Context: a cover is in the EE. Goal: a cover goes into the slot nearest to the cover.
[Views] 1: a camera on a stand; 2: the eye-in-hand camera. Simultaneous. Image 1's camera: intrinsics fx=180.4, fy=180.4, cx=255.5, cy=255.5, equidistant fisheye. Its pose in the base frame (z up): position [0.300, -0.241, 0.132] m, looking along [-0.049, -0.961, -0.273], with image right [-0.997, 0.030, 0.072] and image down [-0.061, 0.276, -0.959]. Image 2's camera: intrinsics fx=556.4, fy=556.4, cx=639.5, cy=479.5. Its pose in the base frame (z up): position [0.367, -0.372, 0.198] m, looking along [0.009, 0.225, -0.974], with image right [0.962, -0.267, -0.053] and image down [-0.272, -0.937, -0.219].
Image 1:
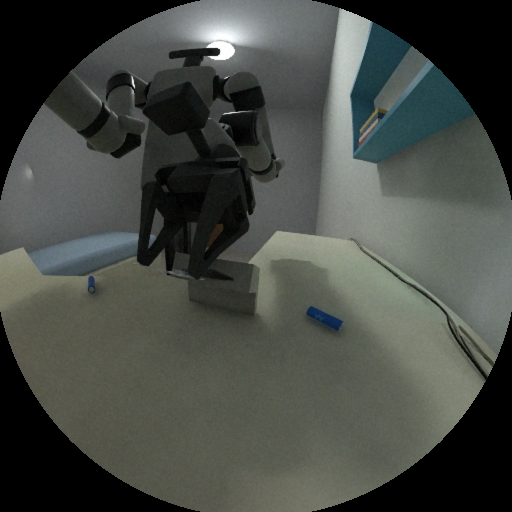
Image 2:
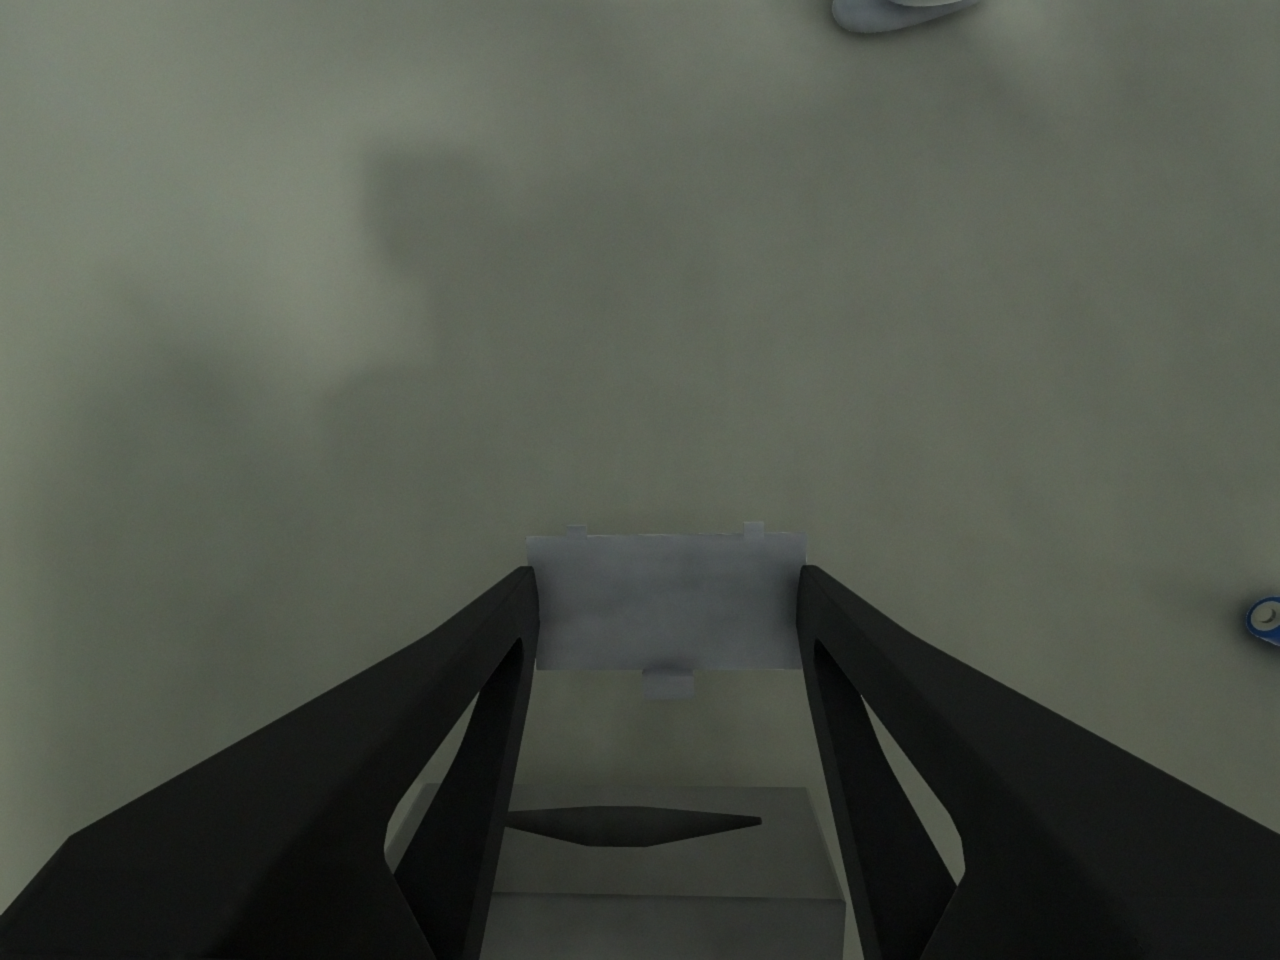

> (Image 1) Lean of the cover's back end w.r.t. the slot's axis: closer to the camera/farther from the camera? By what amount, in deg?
0°
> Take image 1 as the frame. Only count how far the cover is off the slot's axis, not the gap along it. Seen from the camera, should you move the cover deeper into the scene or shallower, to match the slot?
Shallower
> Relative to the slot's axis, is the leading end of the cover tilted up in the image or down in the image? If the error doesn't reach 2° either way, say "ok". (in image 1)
ok
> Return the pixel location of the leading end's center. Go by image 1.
[180, 273]
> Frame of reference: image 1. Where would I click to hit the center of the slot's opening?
[205, 272]
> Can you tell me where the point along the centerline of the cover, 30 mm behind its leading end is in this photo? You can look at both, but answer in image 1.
[160, 269]
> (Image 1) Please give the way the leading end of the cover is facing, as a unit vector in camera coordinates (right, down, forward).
[0.17, 0.19, 0.97]
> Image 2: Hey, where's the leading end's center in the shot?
[668, 693]
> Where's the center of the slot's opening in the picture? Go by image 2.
[618, 825]
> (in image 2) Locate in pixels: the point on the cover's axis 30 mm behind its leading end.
[665, 564]
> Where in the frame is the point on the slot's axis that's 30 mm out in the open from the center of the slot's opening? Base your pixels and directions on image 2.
[613, 705]
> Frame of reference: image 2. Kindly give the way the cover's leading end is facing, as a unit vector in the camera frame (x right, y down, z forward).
[0.03, 0.97, 0.22]
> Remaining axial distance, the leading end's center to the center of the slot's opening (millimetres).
29.2 mm
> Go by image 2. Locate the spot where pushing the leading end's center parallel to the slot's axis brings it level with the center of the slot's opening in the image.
[670, 806]
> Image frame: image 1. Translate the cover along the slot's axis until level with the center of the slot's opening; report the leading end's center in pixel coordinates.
[195, 275]
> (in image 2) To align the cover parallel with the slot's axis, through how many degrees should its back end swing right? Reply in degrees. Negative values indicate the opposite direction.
0
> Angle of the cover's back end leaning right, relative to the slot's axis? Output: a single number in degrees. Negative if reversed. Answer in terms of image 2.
0
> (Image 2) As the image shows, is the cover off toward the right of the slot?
Yes
